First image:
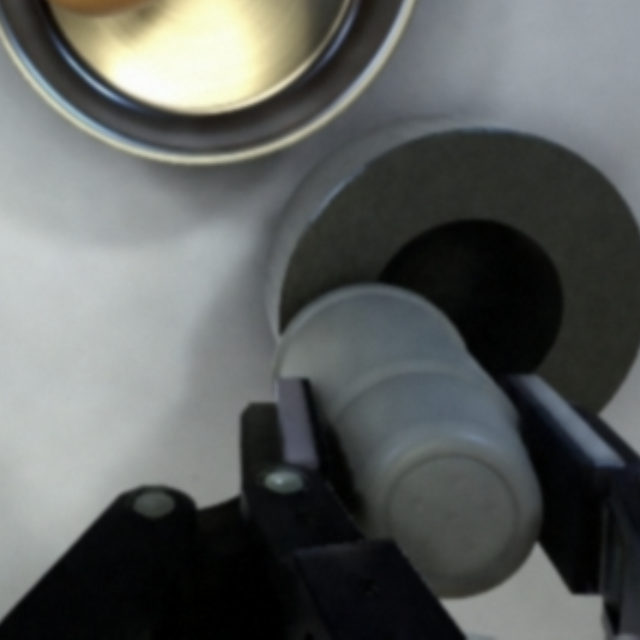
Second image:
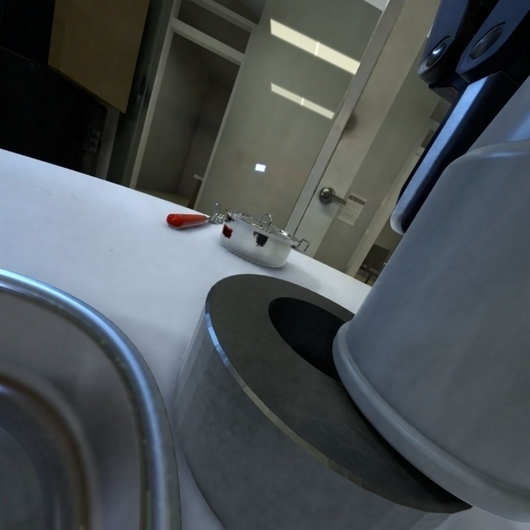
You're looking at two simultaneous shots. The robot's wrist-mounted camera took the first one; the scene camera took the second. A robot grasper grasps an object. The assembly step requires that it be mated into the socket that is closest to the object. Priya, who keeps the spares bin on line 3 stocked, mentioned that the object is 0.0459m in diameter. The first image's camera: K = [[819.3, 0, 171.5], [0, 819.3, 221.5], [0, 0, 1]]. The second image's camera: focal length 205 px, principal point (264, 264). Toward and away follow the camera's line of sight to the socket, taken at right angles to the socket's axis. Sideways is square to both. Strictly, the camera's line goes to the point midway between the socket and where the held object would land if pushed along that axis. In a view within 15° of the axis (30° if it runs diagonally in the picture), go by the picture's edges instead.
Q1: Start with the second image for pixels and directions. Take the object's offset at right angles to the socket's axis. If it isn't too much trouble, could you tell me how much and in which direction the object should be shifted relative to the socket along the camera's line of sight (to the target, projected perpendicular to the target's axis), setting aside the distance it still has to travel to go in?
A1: 6 mm away from the camera
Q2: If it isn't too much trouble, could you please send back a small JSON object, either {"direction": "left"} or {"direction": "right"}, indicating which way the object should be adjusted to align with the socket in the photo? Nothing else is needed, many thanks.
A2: {"direction": "left"}
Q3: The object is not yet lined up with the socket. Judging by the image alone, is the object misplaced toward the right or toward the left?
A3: Toward the right
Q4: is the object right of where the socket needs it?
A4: yes
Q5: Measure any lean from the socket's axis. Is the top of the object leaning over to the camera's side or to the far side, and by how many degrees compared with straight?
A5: To the camera's side, 9 degrees.
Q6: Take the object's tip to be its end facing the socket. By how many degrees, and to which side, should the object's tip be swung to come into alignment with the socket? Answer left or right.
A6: 2 degrees, left
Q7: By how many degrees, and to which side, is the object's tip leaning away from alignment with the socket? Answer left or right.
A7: 2 degrees, right
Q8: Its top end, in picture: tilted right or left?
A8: left
